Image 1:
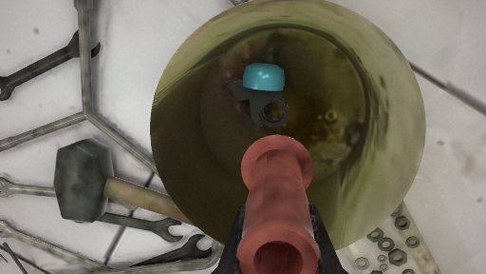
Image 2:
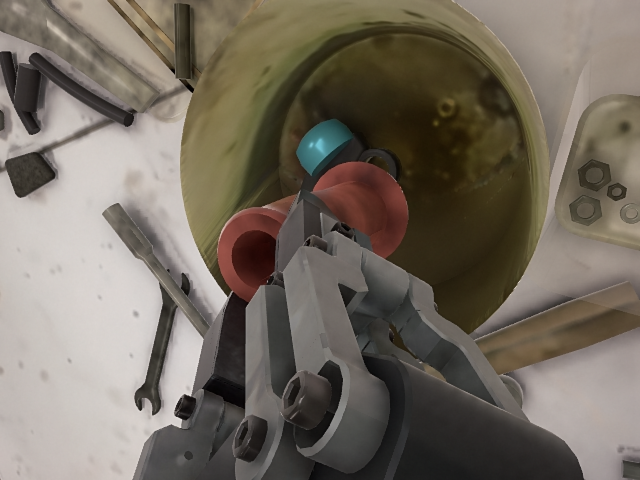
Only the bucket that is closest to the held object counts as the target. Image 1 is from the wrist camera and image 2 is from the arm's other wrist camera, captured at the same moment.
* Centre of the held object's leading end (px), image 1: (276, 168)
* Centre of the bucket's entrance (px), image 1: (280, 143)
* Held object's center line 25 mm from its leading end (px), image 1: (277, 185)
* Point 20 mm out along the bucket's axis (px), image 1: (281, 154)
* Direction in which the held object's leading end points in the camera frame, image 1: [0.10, -0.27, 0.96]
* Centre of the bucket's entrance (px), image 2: (340, 184)
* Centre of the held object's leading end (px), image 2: (358, 213)
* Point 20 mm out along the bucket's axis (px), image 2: (322, 190)
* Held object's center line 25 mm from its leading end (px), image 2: (337, 223)
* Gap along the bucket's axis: 3.4 mm
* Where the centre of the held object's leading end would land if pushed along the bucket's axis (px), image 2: (361, 211)
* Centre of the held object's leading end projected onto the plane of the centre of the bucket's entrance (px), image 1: (276, 165)

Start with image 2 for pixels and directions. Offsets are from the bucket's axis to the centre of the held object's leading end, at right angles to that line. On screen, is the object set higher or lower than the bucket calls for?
lower

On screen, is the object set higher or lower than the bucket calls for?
lower

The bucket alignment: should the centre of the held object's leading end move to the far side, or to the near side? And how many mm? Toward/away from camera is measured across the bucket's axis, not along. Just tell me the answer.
4.2 mm to the far side

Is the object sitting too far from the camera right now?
No

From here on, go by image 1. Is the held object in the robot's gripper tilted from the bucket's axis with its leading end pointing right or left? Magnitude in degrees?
0.5 degrees left
